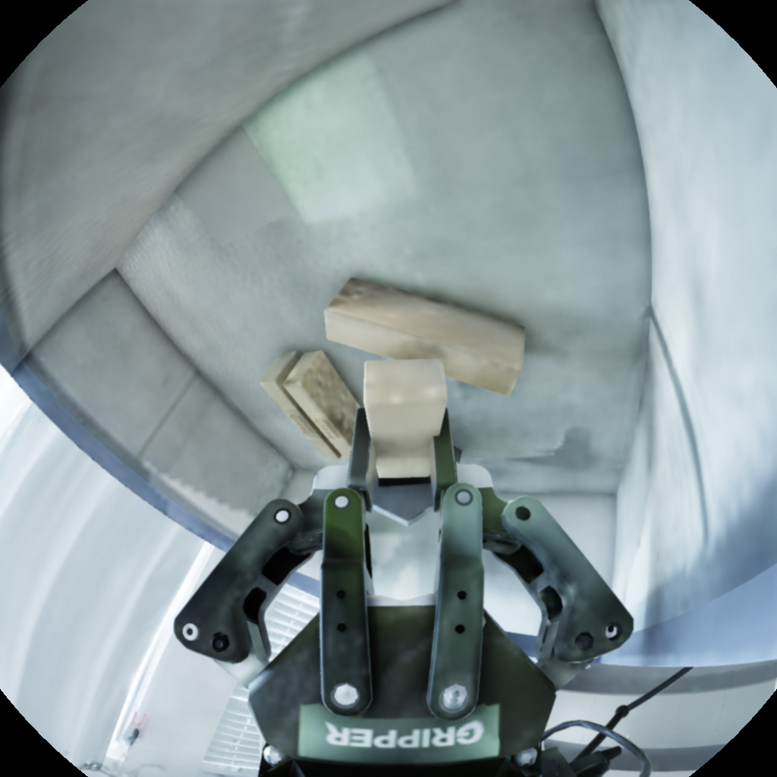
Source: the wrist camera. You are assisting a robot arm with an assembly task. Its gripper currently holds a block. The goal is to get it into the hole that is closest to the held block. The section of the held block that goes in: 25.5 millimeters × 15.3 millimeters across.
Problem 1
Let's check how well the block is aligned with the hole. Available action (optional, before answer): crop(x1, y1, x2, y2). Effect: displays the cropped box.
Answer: crop(300, 330, 490, 520)
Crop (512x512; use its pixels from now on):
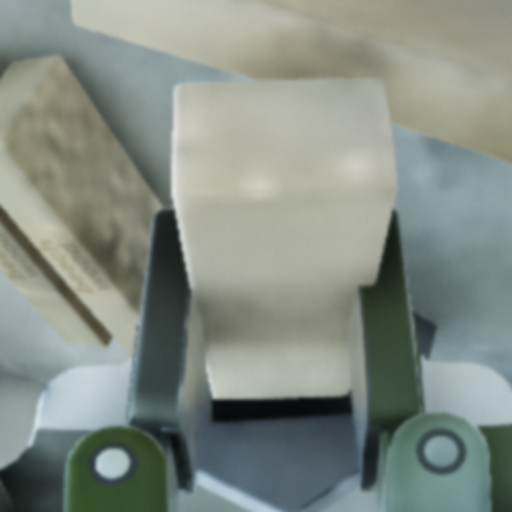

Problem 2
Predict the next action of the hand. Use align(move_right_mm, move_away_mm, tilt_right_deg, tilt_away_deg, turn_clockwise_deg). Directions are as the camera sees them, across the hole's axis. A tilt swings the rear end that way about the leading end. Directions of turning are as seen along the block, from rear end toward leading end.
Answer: align(0.3, 0.4, 0, -4, -2)

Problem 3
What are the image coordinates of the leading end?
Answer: (279, 360)

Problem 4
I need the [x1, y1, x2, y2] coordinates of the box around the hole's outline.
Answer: [199, 309, 366, 422]

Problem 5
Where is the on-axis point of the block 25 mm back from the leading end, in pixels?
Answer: (276, 308)

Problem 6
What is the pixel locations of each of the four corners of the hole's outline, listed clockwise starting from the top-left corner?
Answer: (199, 319), (356, 309), (366, 412), (202, 422)

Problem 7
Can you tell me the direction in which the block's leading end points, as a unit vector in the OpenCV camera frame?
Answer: [0.06, 0.53, 0.85]

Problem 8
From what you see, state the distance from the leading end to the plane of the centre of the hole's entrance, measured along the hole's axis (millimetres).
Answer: 5.3 mm

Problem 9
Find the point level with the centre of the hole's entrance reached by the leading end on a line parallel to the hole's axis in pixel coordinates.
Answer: (279, 367)
